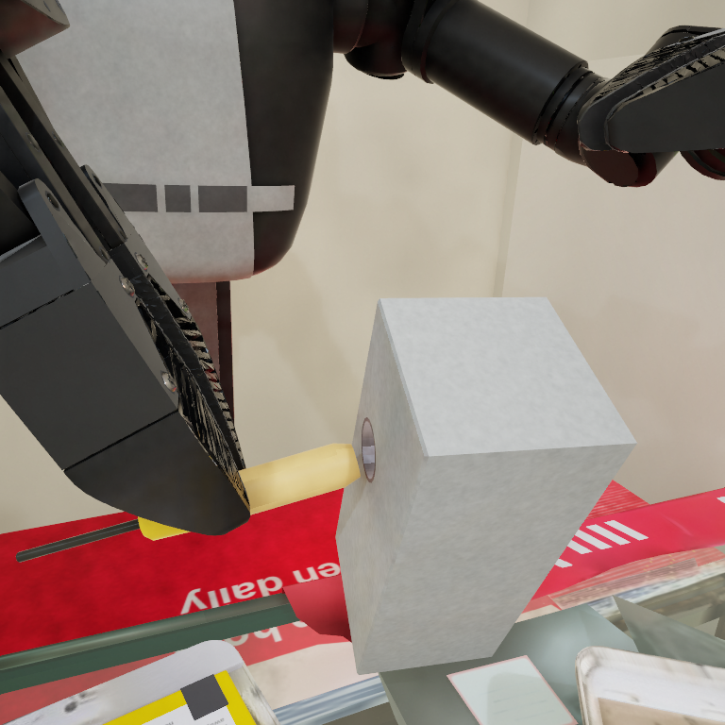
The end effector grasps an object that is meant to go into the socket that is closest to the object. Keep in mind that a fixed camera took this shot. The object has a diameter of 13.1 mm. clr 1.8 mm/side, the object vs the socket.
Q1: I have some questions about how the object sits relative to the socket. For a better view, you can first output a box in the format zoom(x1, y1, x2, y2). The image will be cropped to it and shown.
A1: zoom(200, 330, 430, 560)
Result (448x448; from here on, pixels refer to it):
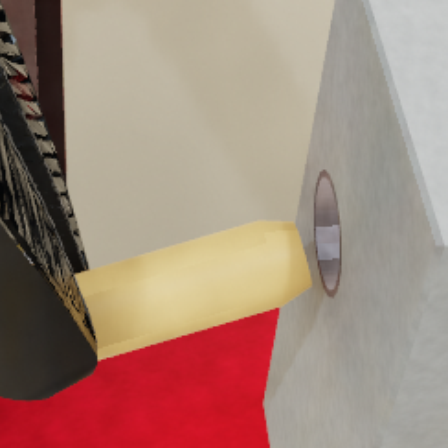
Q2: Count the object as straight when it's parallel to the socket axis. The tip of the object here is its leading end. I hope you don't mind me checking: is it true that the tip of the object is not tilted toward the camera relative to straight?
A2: No
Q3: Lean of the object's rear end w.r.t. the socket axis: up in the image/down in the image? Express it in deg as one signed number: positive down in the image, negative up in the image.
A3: 12
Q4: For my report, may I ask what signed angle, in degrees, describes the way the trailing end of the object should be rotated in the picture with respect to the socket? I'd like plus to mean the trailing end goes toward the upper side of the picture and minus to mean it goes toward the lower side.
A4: +12°
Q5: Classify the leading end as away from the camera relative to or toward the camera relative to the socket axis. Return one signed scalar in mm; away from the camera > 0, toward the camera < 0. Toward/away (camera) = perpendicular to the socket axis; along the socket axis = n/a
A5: 1.1
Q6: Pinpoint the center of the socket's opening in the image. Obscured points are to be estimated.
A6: (327, 233)
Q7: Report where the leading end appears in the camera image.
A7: (302, 253)
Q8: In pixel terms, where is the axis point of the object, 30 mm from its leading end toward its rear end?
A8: (106, 310)
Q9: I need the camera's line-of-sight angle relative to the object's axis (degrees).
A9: 86°
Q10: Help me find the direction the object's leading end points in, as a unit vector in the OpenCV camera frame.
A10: [0.96, -0.26, 0.13]
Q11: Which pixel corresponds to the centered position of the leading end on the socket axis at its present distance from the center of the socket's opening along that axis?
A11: (302, 234)
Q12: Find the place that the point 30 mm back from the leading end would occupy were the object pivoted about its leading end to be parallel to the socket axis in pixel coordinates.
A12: (99, 266)
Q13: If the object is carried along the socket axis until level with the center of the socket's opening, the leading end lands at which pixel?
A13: (326, 252)
